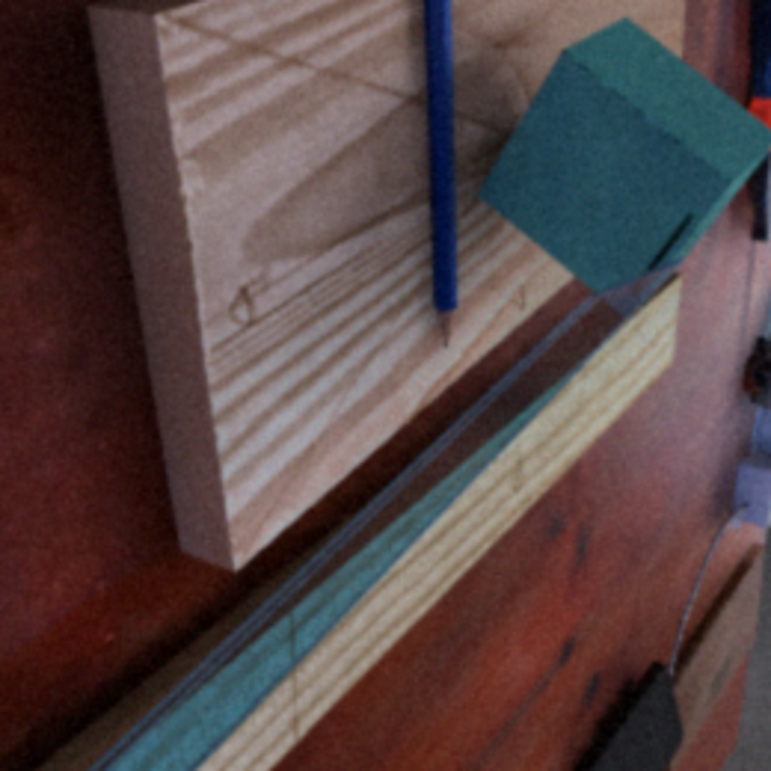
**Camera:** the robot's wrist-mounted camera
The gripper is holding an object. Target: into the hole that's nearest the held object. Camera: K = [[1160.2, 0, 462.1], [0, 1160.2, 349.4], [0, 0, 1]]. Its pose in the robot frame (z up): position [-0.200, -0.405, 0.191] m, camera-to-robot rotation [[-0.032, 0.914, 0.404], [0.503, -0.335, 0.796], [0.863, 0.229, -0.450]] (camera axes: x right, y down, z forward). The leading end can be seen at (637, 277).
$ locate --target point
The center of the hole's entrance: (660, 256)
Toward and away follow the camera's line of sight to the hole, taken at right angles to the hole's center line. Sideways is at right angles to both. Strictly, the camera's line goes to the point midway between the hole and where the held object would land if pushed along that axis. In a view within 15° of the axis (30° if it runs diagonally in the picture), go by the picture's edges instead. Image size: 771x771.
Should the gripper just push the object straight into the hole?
No. Twist the object 26° counterclockwise, as seen from its tail end. Move the object 2.0 mm towards the camera. Then slide it straight in.
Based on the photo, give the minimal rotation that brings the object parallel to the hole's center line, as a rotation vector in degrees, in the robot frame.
[0, 0, -1]
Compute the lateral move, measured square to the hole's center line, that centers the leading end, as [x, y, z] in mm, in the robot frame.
[-1.4, -0.1, 1.4]
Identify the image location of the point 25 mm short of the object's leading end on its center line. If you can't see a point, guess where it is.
(601, 313)
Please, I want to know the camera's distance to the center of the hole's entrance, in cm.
34.6 cm
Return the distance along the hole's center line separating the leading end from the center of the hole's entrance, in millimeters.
13.8
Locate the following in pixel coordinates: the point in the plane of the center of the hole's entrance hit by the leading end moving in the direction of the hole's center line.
(655, 259)
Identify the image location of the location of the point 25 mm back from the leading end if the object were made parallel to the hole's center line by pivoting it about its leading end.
(600, 312)
